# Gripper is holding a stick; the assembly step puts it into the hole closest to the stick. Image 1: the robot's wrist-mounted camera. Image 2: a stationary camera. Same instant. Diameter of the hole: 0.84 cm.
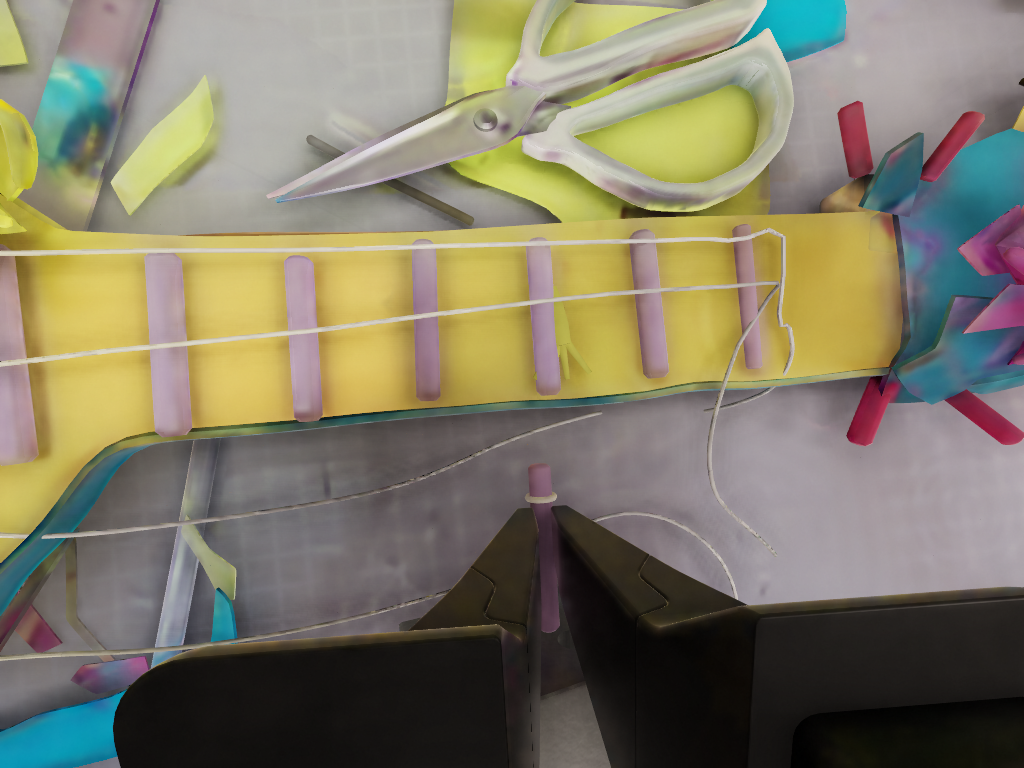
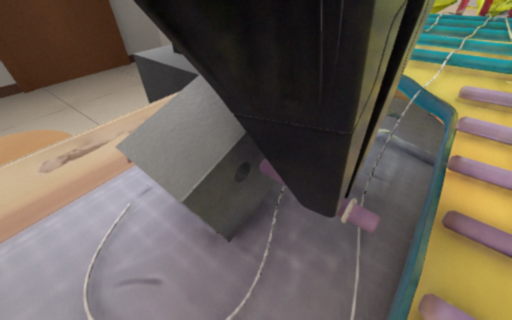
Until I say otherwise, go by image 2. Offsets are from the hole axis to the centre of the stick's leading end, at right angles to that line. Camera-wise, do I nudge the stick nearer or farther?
nearer
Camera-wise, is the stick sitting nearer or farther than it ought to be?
farther
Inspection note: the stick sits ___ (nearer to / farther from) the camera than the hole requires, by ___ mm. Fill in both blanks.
Farther from, 2.9 mm
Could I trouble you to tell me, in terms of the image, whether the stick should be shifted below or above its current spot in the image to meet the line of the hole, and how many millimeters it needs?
Below, 6.0 mm
